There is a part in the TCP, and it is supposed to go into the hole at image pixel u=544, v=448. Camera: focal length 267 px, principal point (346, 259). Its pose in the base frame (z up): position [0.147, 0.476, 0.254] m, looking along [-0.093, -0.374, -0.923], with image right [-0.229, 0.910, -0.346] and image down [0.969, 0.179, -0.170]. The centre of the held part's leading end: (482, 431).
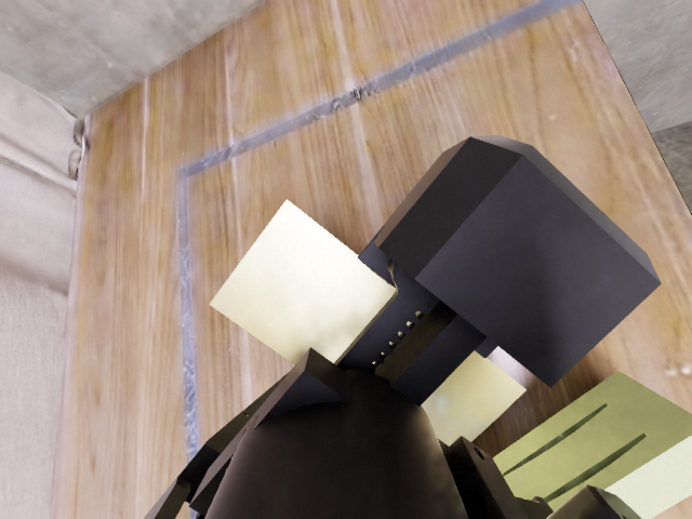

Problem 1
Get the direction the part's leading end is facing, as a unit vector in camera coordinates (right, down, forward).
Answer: [0.78, 0.61, 0.11]

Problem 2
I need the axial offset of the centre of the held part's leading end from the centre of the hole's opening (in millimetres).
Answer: 6.8

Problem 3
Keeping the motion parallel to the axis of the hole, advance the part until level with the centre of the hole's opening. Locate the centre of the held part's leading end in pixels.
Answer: (489, 437)

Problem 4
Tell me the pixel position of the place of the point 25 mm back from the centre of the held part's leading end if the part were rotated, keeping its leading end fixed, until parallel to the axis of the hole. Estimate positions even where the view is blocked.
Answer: (458, 405)

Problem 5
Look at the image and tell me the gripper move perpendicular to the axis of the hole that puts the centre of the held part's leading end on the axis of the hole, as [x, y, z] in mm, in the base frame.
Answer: [-13.5, 23.2, 22.5]

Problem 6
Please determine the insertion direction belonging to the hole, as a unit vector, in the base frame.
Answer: [0.54, 0.73, -0.43]

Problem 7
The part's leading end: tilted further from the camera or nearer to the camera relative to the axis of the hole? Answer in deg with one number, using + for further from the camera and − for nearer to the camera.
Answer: 2

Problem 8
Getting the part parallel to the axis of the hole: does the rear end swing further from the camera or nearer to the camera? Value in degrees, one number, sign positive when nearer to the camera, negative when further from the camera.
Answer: -2

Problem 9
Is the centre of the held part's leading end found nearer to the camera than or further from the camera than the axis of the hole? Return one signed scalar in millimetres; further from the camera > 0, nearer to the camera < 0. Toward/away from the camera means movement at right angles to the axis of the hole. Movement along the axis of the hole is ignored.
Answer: 28.6

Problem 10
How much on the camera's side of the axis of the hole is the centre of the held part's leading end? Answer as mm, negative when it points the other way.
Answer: -28.6

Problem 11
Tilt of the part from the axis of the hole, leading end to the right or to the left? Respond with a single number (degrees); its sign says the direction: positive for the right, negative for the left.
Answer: 8

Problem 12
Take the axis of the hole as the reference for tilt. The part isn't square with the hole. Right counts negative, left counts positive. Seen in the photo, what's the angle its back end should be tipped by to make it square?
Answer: -8°

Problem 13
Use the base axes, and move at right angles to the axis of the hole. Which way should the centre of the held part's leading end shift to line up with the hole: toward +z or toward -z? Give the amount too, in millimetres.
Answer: 22.5 mm +z

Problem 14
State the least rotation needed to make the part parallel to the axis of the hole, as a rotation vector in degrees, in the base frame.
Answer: [1, -5, -7]
